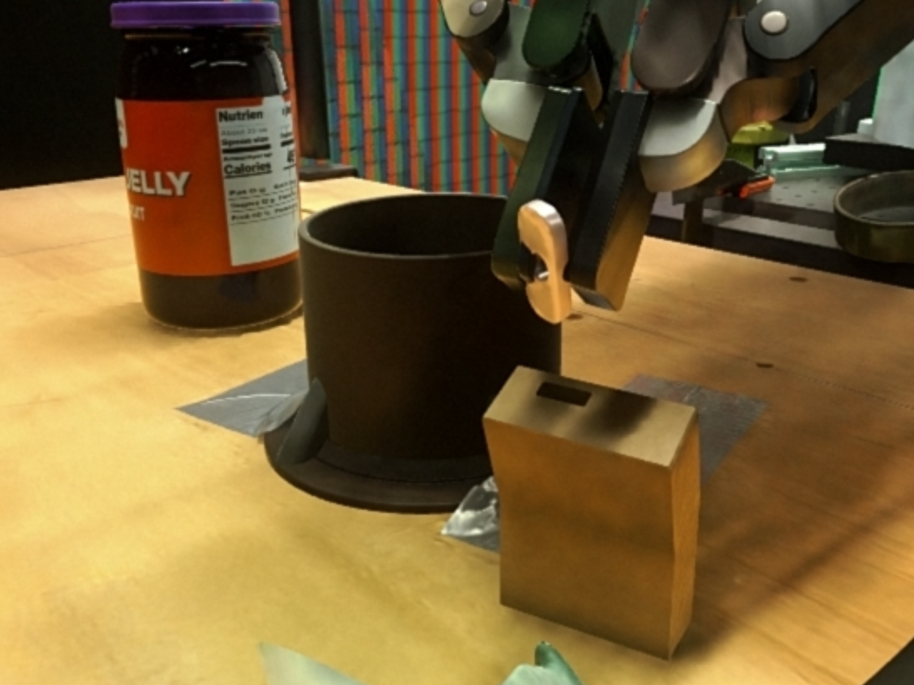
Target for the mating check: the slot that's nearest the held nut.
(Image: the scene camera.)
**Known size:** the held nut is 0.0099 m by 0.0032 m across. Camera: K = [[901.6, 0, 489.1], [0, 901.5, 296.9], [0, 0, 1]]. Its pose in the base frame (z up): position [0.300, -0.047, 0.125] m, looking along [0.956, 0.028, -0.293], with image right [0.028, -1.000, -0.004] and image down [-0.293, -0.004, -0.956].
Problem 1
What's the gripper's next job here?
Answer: Twist the held nut 25 deg counterclockwise, as seen from its back end. Then slide it straight in.
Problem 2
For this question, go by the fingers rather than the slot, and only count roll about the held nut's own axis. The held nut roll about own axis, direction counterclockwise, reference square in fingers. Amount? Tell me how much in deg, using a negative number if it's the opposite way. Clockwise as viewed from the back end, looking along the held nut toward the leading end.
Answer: -25
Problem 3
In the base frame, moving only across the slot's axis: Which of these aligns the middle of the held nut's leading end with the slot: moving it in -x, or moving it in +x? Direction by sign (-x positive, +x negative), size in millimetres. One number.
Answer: -0.2
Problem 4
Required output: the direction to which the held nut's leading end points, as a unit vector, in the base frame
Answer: [0.33, -0.11, -0.94]
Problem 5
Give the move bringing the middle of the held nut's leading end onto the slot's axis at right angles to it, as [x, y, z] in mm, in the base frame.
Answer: [0.2, -0.3, 0.1]
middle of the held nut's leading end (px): [550, 316]
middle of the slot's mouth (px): [563, 393]
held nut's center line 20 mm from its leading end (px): [541, 225]
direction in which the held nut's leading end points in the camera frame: [0.12, 0.80, 0.59]
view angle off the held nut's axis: 52 deg
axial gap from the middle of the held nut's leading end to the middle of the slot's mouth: 20.2 mm
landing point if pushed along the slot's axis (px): [561, 394]
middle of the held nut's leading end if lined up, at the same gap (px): [552, 315]
